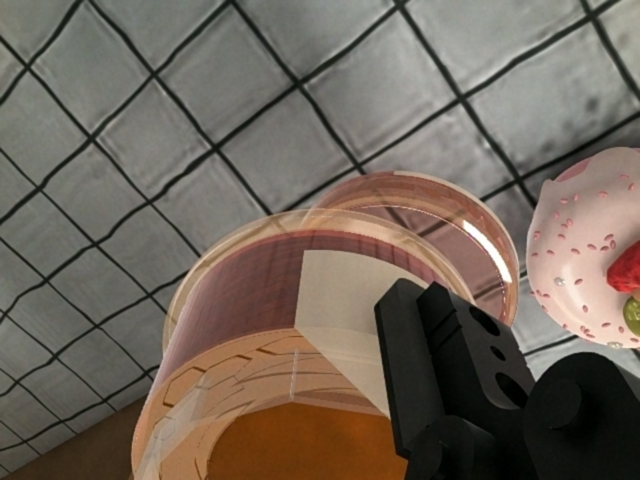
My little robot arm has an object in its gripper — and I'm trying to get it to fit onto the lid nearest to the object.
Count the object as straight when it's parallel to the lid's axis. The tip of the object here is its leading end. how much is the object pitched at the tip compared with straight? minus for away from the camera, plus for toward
-8.9°
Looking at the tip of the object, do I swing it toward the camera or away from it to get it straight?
Toward
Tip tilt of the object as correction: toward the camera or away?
As correction, the tip should be tilted 8.9° toward the camera.
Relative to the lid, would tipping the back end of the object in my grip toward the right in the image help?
No
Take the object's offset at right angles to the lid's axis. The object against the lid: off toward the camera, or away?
toward the camera
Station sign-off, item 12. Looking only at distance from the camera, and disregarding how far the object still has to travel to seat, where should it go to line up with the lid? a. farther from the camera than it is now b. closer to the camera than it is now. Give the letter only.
a
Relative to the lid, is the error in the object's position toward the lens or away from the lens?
Toward the lens
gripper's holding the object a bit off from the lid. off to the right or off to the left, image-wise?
to the left
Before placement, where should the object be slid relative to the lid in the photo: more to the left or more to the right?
It should be slid more to the right.
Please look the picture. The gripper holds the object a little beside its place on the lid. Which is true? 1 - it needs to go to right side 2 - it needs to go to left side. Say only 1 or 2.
1
